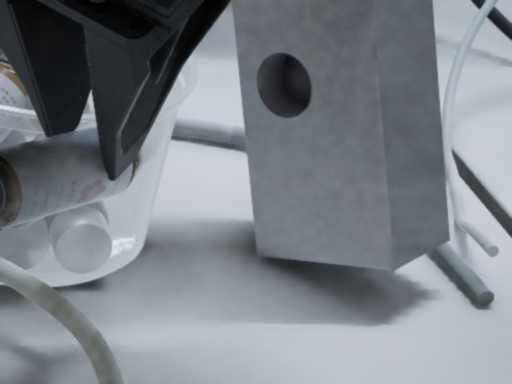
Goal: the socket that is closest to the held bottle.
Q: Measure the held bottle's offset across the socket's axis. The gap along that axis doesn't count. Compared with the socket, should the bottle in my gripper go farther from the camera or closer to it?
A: It should go closer to the camera.
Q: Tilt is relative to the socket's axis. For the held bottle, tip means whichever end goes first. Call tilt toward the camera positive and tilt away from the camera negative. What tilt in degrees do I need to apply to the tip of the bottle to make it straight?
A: +4.5°
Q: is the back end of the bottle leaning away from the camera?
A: no
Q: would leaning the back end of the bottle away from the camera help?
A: yes
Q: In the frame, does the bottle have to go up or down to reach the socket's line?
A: It has to go up in the frame.
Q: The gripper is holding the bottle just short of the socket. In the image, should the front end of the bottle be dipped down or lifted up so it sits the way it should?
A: up
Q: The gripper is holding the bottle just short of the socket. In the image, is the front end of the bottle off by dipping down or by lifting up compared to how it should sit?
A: down
